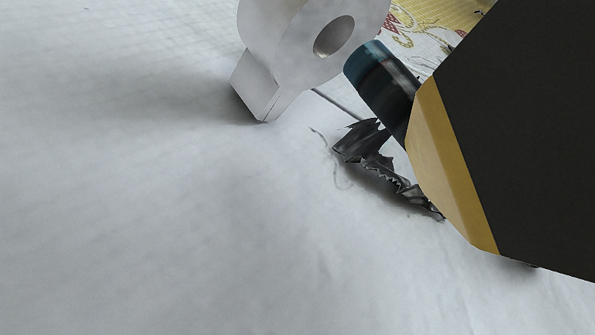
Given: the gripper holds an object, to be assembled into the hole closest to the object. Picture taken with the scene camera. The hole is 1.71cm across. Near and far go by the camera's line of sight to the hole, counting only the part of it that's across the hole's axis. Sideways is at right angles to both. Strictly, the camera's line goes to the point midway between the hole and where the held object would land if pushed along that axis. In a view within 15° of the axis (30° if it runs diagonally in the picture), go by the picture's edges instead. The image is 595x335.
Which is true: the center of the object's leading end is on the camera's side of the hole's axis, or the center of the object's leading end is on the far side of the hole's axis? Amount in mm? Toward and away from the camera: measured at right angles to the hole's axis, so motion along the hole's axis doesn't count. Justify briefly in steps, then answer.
Leading end at [361, 57], hole at [333, 37]
Gap along the axis ≈ 13.7 mm
Pushed straight in, it lands at [335, 29]
Its miss has a component of 4.1 px towards the camera
Scale that way ≈ 1.57 px/mm
Offset = 4.1 / 1.57 = 2.6 mm
Answer: camera's side, 2.6 mm
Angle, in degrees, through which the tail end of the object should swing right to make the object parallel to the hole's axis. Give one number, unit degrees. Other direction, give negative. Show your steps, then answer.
Leading end at [361, 57]
20 mm back along its center line: [402, 104]
If it were straight, that would be at [403, 102]
The difference has a component of 2.1 px left
At about 3.52 px/mm, that's 2.1 / 3.52 = 0.6 mm
Its tail end leans asin(0.6 / 20) = 2° that way, so its leading end points right
Answer: 2
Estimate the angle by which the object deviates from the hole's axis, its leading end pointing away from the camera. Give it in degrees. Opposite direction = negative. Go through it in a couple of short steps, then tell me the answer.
Leading end at [361, 57]
20 mm back along its center line: [402, 104]
If it were straight, that would be at [403, 102]
The difference has a component of 0.4 px away from the camera
At about 1.01 px/mm, that's 0.4 / 1.01 = 0.4 mm
Its tail end leans asin(0.4 / 20) = 1° that way, so its leading end points towards the camera
Answer: -1
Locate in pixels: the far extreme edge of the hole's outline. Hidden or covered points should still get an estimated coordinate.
[342, 46]
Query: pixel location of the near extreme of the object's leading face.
[354, 49]
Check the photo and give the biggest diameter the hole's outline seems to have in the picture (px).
54 px
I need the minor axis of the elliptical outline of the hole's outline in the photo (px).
26 px
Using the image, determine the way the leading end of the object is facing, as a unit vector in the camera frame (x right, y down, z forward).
[-0.55, -0.78, 0.31]
